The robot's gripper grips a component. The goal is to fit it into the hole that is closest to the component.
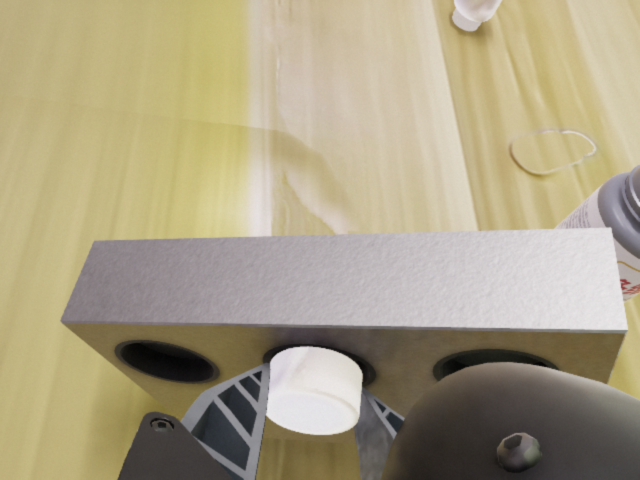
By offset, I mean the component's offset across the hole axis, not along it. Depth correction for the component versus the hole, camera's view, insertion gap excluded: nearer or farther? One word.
farther
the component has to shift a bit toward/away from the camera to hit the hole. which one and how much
away, 3 mm
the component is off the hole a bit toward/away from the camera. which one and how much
toward, 3 mm
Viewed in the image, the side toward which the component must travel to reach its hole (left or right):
Right
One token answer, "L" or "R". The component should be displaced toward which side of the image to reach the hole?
R
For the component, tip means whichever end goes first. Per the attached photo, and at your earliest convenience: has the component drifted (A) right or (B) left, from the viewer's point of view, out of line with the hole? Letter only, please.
B
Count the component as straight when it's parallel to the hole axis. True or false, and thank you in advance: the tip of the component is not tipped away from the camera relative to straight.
False
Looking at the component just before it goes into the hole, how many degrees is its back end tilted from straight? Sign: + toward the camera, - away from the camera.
+8°
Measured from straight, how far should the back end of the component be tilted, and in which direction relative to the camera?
8°, away from the camera
